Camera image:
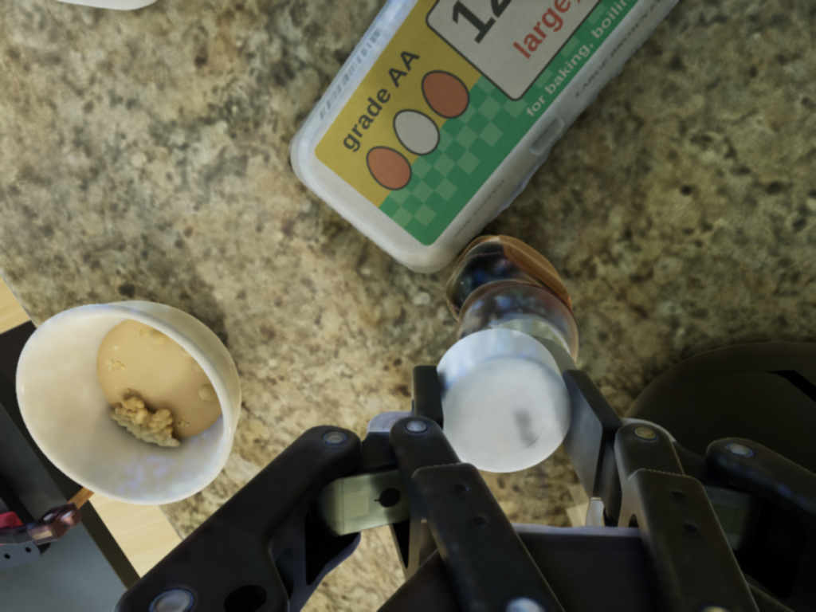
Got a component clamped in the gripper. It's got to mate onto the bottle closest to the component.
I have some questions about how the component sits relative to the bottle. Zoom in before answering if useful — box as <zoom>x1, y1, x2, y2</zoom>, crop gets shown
<zoom>360, 220, 630, 490</zoom>
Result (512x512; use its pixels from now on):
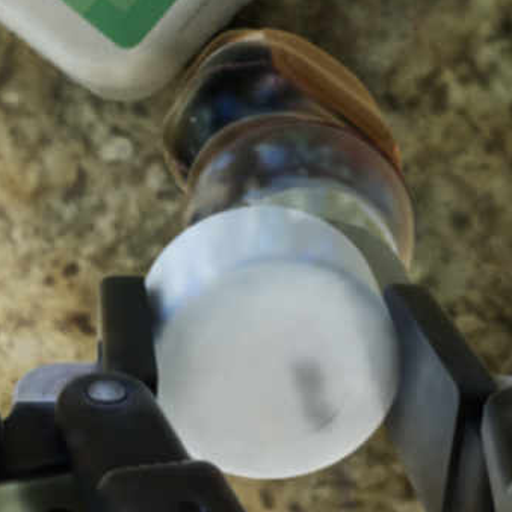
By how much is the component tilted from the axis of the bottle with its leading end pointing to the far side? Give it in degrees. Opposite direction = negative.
0
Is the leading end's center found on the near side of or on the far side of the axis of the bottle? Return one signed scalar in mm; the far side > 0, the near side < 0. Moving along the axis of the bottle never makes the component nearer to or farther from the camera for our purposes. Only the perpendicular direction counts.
-7.9
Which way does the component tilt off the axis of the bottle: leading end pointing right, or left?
Left
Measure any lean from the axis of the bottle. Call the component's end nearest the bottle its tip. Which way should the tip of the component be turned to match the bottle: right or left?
Right
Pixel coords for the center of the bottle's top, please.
(315, 306)
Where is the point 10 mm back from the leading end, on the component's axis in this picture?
(265, 345)
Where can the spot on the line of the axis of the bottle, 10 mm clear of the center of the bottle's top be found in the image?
(321, 332)
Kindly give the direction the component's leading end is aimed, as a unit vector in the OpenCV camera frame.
[0.03, -0.31, 0.95]
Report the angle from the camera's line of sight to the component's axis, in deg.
28
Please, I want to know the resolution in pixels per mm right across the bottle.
5.5
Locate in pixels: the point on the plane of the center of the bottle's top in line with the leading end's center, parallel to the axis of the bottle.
(252, 277)
